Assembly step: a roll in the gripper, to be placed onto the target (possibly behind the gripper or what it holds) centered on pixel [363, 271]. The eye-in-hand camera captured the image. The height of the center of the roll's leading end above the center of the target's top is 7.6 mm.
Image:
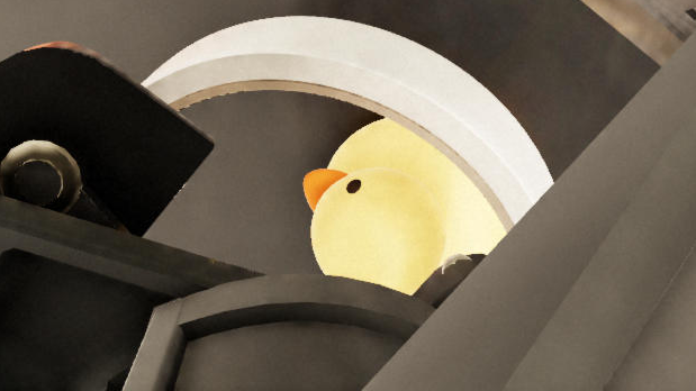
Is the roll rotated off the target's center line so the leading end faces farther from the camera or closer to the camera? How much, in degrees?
farther, 1°
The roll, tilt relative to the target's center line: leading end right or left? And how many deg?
0°
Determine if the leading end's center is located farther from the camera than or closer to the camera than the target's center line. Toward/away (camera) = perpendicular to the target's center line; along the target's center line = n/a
closer
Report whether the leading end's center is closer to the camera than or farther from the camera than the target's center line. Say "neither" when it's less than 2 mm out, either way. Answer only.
closer
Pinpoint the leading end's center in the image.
(322, 241)
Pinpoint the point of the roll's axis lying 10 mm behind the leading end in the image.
(309, 270)
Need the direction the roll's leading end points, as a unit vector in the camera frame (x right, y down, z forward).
[0.26, -0.43, 0.87]
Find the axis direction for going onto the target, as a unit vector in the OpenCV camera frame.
[0.27, -0.43, 0.86]
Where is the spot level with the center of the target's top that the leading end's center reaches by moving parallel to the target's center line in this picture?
(332, 221)
